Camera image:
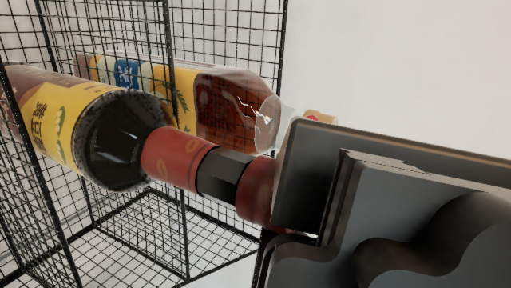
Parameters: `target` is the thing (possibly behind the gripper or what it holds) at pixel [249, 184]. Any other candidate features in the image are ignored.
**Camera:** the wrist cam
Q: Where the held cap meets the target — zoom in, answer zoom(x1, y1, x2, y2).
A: zoom(200, 140, 310, 250)
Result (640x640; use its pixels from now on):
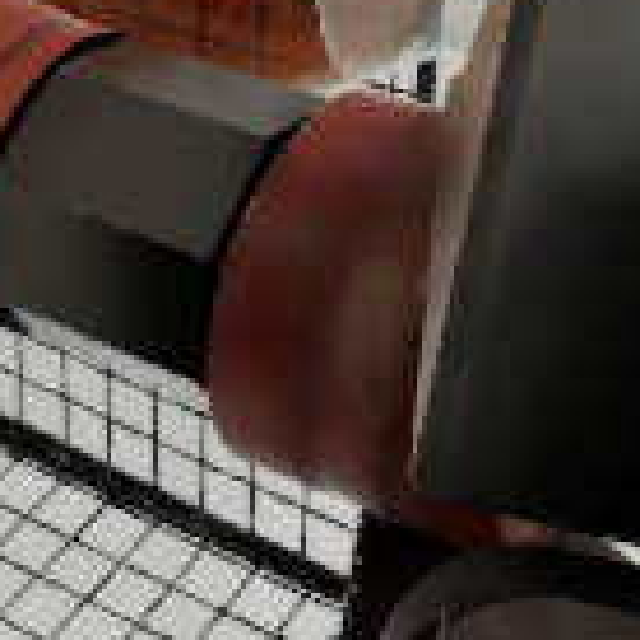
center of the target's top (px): (287, 261)
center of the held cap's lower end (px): (301, 268)
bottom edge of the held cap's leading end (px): (234, 455)
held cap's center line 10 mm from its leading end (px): (408, 307)
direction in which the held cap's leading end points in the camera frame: [-0.86, -0.24, 0.44]
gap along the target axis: 0.4 mm
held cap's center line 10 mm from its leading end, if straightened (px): (409, 307)
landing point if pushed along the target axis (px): (297, 266)
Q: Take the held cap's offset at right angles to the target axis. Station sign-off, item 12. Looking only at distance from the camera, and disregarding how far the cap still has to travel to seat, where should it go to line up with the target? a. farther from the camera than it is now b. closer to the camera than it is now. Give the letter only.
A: b
